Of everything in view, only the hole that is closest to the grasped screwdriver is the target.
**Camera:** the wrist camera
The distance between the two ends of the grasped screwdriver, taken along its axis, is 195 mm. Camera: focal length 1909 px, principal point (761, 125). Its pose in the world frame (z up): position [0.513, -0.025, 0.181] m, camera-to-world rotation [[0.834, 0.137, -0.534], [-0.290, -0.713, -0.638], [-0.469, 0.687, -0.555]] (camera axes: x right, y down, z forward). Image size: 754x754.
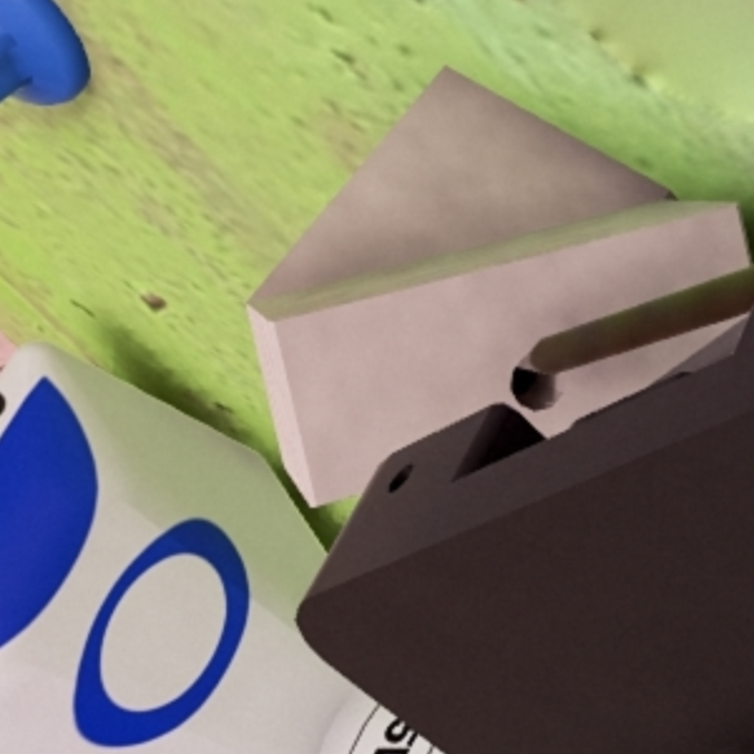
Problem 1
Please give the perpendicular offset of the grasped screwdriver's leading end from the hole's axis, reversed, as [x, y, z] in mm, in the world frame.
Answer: [3.3, -4.5, -0.7]
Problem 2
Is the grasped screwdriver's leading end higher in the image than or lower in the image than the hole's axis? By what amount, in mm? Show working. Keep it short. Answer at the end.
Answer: Leading end at (516, 366), hole at (537, 382)
Gap along the axis ≈ 6.0 mm
Pushed straight in, it lands at (508, 363)
Its miss has a component of 20.3 px toward the top of the picture
Scale that way ≈ 6.4 px/mm
Offset = 20.3 / 6.4 = 3.2 mm
So: 3.2 mm higher
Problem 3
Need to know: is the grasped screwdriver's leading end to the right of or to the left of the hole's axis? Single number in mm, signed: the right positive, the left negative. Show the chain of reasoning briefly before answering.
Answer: Leading end at (516, 366), hole at (537, 382)
Gap along the axis ≈ 6.0 mm
Pushed straight in, it lands at (508, 363)
Its miss has a component of 29.4 px to the left
Scale that way ≈ 6.28 px/mm
Offset = 29.4 / 6.28 = 4.7 mm
So: -4.7
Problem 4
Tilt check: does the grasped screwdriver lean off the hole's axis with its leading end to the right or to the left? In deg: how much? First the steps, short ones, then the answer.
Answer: Leading end at (516, 366)
50 mm back along its center line: (710, 303)
If it were straight, that would be at (598, 403)
The difference has a component of 121.8 px to the right
At about 7.32 px/mm, that's 121.8 / 7.32 = 16.6 mm
Its tail end leans asin(16.6 / 50) = 19° that way, so its leading end points to the left
So: 19 degrees left
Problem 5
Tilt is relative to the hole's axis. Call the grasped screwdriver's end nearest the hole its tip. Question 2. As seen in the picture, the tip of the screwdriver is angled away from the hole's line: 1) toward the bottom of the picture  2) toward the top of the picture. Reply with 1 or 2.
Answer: 1
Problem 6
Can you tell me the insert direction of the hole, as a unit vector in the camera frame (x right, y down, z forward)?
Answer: [-0.33, 0.03, 0.94]
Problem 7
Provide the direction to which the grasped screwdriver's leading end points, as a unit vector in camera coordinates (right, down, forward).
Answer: [-0.62, 0.26, 0.74]
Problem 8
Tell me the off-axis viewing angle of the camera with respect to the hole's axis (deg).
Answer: 14
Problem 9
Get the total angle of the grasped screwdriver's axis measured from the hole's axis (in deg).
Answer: 24
